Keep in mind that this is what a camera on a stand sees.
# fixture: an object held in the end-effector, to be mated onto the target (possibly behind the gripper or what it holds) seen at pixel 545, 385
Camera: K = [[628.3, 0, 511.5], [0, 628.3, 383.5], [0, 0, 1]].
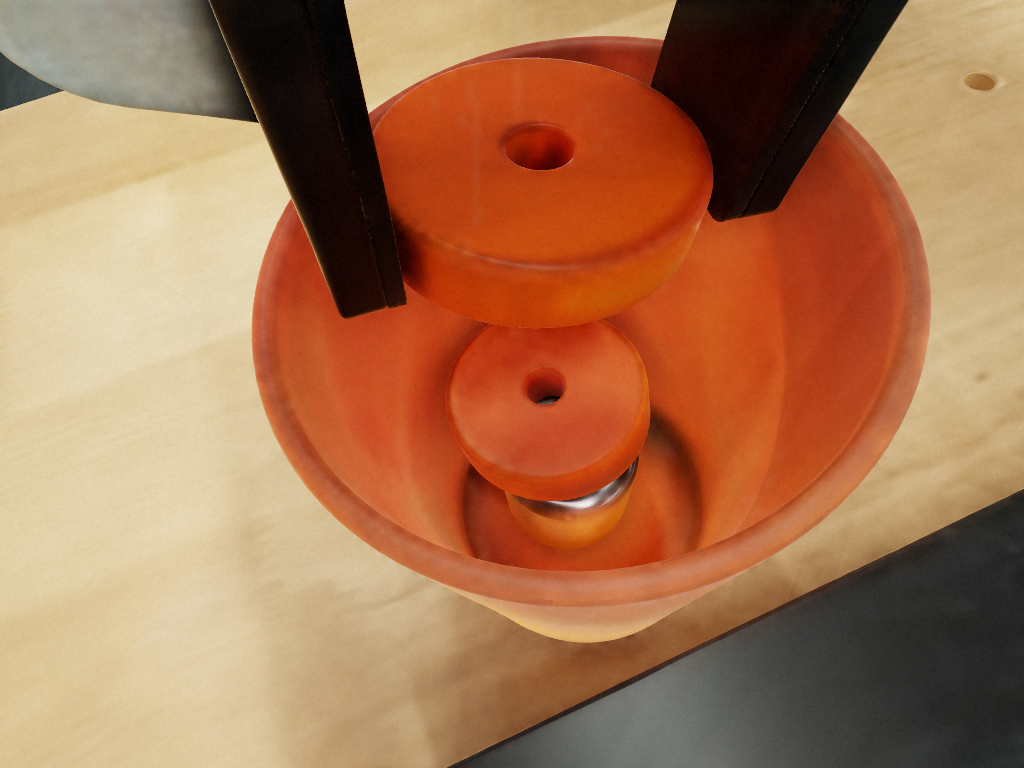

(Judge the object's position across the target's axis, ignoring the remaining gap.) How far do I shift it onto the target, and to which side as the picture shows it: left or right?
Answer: 0.8 mm to the left

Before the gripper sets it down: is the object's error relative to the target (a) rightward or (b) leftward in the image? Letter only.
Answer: a

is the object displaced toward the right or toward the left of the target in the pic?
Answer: toward the right

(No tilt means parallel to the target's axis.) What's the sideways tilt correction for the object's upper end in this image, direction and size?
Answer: Left, 6°

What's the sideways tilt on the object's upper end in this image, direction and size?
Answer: Right, 6°

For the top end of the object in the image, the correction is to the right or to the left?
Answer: left

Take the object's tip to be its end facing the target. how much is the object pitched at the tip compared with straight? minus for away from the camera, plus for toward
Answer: +6°

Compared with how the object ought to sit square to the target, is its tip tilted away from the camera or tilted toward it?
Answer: Toward it
